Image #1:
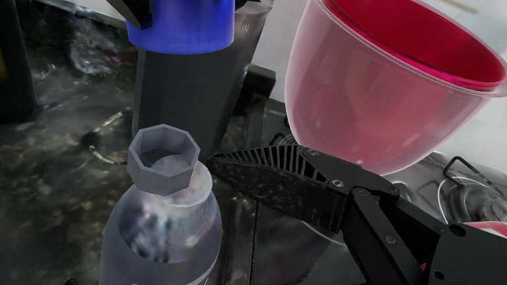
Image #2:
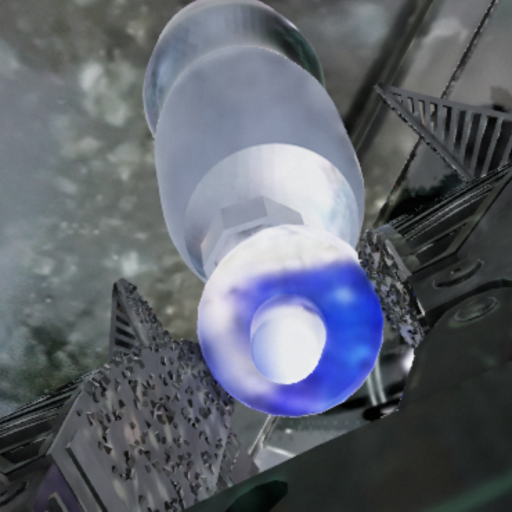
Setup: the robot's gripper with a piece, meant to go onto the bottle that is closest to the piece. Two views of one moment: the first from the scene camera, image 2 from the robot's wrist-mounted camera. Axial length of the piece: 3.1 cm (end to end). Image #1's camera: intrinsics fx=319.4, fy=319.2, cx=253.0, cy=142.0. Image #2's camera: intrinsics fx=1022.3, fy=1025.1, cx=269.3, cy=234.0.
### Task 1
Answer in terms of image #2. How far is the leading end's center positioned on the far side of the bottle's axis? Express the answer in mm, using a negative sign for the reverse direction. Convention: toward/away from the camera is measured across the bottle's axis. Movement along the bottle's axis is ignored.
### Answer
-9.3

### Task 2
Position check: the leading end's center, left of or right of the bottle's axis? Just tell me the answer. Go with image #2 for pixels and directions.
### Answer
Right

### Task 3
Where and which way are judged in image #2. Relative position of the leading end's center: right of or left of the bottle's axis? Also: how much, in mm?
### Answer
Right, 3.8 mm

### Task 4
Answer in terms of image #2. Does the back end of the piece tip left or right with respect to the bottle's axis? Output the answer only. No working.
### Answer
Left

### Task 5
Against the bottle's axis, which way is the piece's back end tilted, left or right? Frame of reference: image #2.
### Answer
Left

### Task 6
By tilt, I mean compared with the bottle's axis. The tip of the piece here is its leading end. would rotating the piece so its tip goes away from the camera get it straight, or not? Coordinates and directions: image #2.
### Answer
no

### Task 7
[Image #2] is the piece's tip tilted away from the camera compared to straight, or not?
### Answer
yes
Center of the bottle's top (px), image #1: (166, 148)
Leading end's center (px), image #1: (182, 38)
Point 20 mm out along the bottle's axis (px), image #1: (174, 106)
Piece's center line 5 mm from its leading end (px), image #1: (181, 20)
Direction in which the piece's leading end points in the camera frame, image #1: [-0.06, 0.83, 0.55]
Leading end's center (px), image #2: (293, 310)
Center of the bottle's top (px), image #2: (262, 270)
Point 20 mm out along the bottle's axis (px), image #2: (272, 314)
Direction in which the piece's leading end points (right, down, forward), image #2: [0.06, -0.11, 0.99]
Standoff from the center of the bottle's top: 38.0 mm
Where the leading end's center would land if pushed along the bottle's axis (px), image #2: (269, 226)
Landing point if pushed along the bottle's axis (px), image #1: (165, 128)
